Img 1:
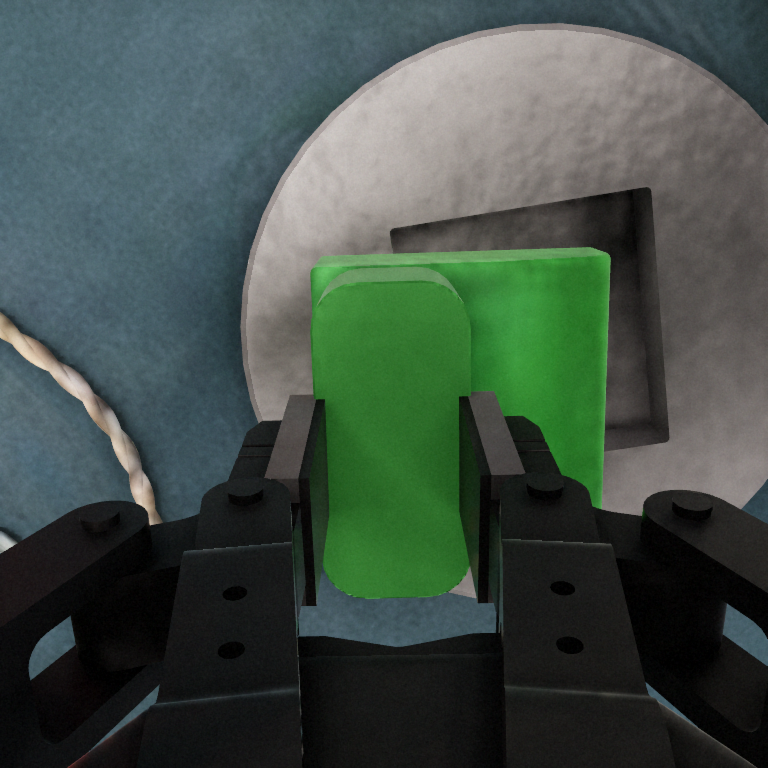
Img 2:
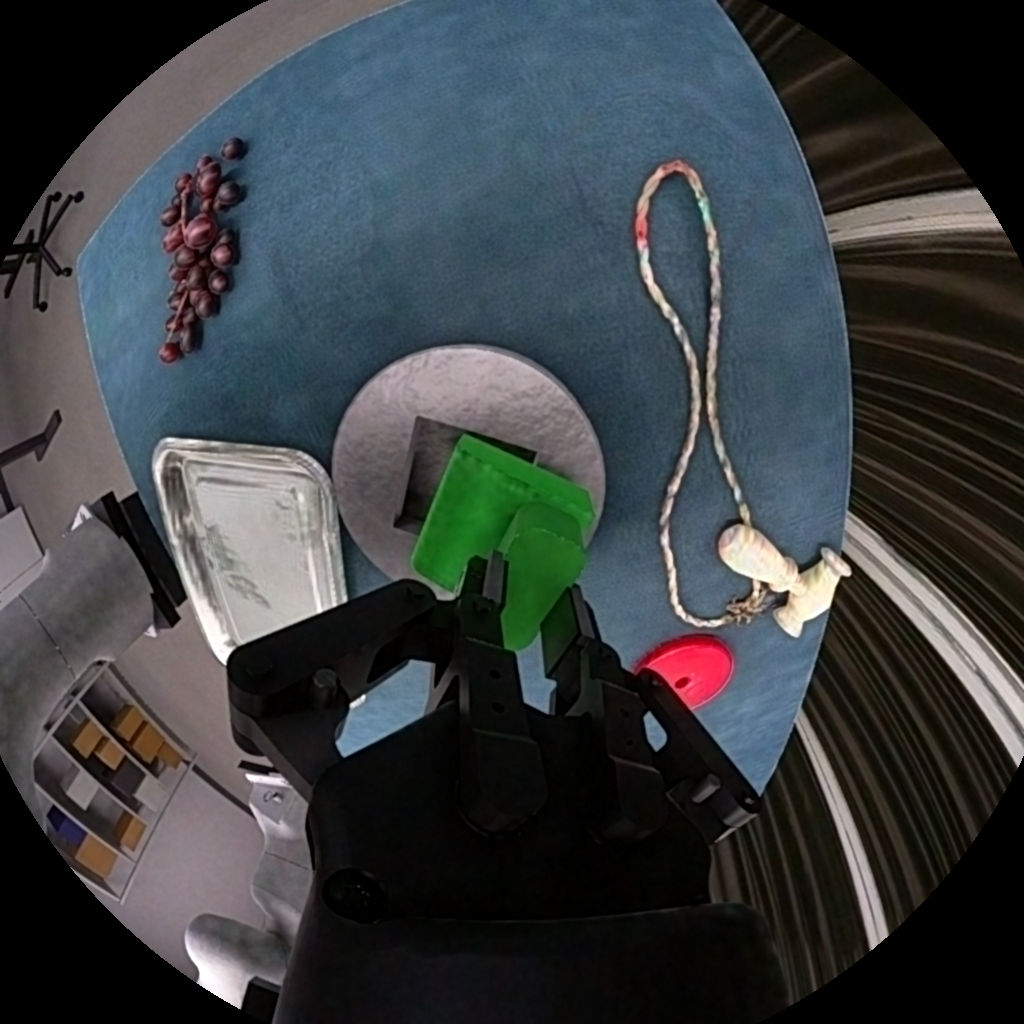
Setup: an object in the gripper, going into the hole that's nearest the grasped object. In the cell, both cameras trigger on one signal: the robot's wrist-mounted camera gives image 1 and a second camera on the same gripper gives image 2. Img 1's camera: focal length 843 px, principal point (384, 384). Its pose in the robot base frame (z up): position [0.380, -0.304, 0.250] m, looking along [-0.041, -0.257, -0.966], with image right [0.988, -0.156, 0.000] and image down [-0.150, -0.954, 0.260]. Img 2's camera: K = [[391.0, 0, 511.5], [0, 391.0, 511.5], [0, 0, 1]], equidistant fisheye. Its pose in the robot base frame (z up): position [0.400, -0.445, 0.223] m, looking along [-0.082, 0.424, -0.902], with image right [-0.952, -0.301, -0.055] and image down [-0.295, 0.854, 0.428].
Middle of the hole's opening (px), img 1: (534, 339)
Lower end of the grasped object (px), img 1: (457, 388)
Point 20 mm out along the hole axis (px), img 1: (548, 356)
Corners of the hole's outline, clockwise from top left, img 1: (388, 228), (651, 186), (669, 442), (427, 478)
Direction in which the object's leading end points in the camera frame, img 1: [0.00, -0.24, 0.97]
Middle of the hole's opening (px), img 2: (460, 492)
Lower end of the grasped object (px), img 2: (499, 519)
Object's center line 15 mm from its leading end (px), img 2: (496, 534)
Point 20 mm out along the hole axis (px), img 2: (453, 507)
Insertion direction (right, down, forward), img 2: [0.06, -0.43, 0.90]
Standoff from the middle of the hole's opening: 24.2 mm
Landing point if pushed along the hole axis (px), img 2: (503, 499)
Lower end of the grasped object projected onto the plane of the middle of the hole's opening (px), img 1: (449, 364)
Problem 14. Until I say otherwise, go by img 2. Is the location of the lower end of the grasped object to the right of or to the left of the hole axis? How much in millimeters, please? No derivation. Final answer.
22.9 mm right
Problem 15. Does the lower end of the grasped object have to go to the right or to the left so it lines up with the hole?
Left
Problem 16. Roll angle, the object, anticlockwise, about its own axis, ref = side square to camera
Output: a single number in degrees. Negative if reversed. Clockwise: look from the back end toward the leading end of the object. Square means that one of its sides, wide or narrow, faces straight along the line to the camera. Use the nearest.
-14
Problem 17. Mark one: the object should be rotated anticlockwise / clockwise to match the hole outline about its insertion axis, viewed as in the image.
anticlockwise
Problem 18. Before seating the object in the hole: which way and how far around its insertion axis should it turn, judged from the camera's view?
counterclockwise 7°
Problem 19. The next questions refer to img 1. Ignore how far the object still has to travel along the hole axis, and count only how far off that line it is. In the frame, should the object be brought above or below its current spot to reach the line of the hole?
Above
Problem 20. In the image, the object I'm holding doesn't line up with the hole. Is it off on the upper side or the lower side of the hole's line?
lower
